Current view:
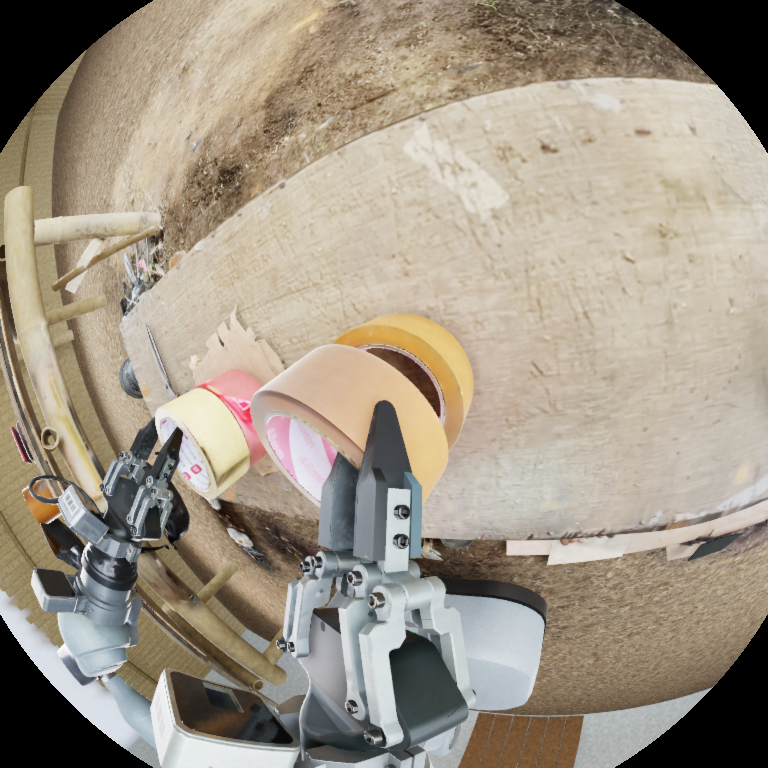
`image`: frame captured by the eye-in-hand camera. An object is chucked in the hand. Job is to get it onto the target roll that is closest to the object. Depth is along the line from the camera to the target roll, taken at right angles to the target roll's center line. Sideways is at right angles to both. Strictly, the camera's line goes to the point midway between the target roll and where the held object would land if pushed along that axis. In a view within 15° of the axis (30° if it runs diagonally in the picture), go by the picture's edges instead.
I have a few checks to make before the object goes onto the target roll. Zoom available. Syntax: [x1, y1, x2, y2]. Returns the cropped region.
[310, 290, 590, 570]
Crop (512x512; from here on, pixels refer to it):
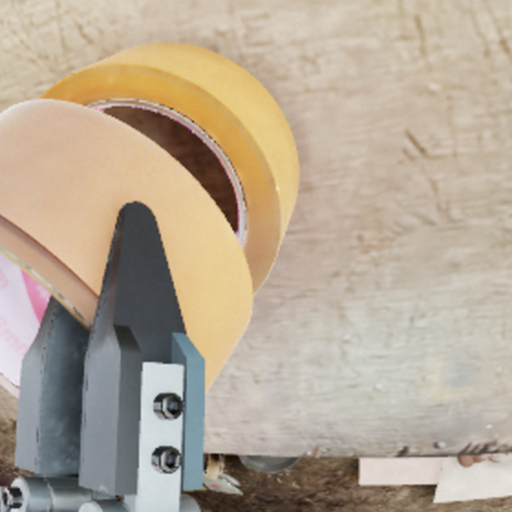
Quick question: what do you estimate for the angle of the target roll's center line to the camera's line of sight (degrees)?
35.6°
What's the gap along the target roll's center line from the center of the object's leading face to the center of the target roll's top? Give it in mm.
24.2 mm
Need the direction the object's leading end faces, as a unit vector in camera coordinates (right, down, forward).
[0.54, -0.54, 0.64]
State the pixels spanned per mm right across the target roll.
2.8
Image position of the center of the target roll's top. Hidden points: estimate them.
(134, 210)
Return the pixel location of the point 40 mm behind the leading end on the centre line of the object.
(22, 330)
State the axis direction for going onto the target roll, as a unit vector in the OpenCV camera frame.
[0.39, -0.37, 0.84]
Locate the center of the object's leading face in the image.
(103, 244)
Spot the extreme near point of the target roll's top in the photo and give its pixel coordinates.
(228, 107)
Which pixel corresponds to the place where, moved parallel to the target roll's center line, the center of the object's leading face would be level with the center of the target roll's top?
(133, 211)
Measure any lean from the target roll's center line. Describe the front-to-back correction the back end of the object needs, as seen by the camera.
Leaning toward the camera
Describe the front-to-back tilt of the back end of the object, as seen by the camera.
Leaning away from the camera
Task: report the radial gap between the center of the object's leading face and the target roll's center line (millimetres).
0.8 mm
